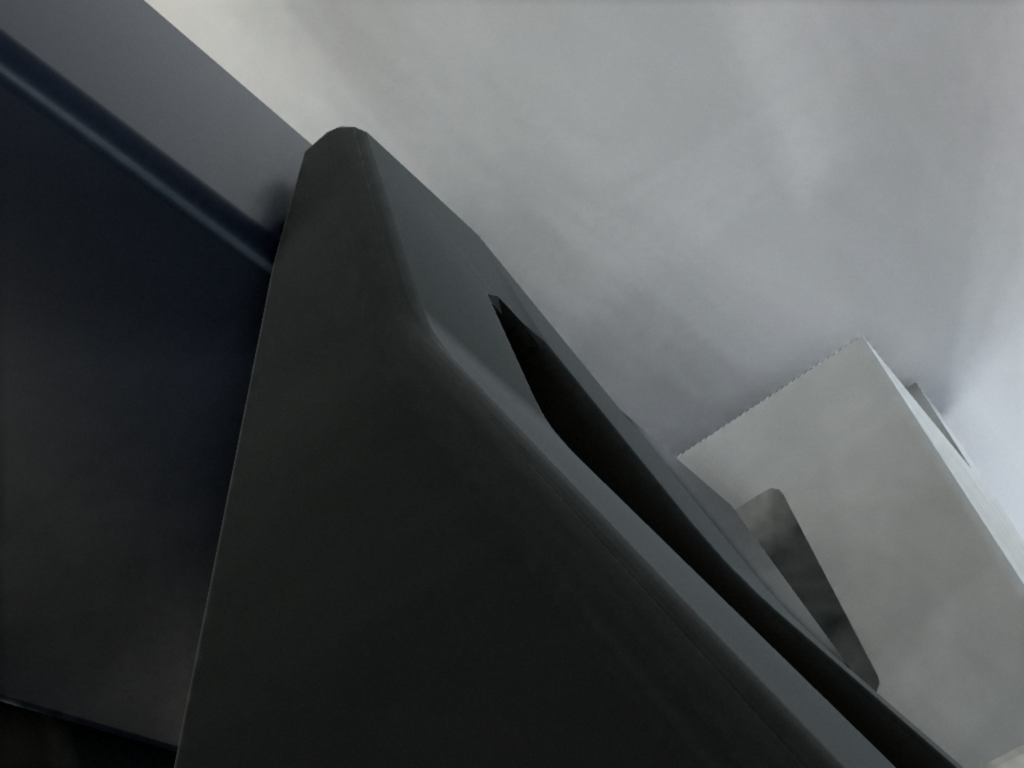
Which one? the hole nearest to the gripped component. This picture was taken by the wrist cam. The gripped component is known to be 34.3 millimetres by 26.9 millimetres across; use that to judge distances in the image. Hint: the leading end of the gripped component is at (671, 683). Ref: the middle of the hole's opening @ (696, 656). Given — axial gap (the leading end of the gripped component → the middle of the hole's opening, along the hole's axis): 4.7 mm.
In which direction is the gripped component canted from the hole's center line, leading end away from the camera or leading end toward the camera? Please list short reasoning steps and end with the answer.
If it were straight, the gripped component would be seen about 32° from end-on
It's seen about 31° from end-on
Its back end leans 32 - 31 = 1° toward the camera, so its leading end points away from the camera
Final answer: away
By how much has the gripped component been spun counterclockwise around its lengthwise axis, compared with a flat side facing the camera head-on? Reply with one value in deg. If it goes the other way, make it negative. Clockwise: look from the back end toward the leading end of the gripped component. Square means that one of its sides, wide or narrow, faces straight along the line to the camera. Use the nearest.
-27
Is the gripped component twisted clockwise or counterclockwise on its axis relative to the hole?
counterclockwise
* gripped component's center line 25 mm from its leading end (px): (552, 616)
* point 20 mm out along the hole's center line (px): (604, 603)
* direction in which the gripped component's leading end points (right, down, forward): [0.55, 0.43, 0.71]
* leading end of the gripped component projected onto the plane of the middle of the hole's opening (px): (691, 694)
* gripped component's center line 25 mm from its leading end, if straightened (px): (545, 616)
